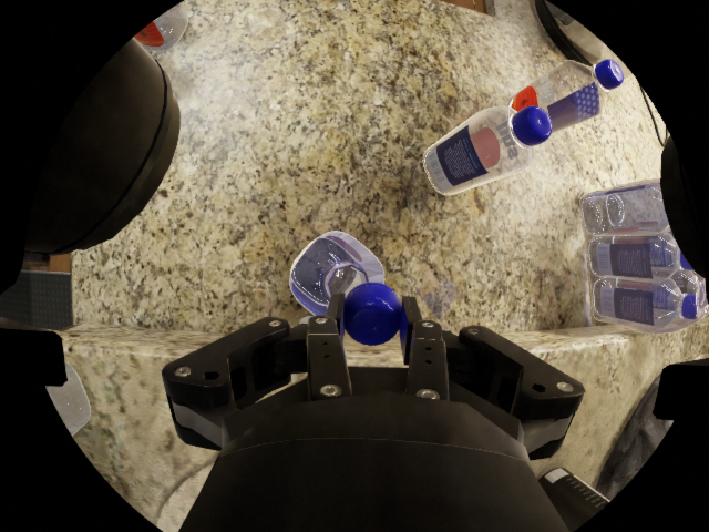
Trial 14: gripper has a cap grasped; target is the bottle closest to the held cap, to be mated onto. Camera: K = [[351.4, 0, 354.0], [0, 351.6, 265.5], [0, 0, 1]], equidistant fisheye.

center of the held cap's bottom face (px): [372, 305]
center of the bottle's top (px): [349, 285]
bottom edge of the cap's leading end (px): [371, 327]
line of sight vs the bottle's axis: 10.6°
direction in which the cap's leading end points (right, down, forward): [0.04, -0.43, 0.90]

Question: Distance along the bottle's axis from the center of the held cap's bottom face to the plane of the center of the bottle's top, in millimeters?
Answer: Hard to tell when looking along the axis: roughly 3 to 25 mm. A side view would settle it.
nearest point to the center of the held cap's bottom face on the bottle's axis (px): [354, 289]
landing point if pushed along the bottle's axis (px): [364, 300]
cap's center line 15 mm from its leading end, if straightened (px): [378, 309]

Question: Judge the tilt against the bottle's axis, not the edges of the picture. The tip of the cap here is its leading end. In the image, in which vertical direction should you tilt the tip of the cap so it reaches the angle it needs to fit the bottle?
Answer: Down

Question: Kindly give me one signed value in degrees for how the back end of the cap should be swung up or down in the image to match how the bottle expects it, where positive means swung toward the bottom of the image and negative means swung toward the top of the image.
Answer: -23.2°

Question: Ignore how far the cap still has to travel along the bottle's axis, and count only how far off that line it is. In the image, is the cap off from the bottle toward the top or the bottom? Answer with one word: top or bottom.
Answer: bottom

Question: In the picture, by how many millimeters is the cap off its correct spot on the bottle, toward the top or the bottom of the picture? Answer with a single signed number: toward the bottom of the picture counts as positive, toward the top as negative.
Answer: +9.1 mm
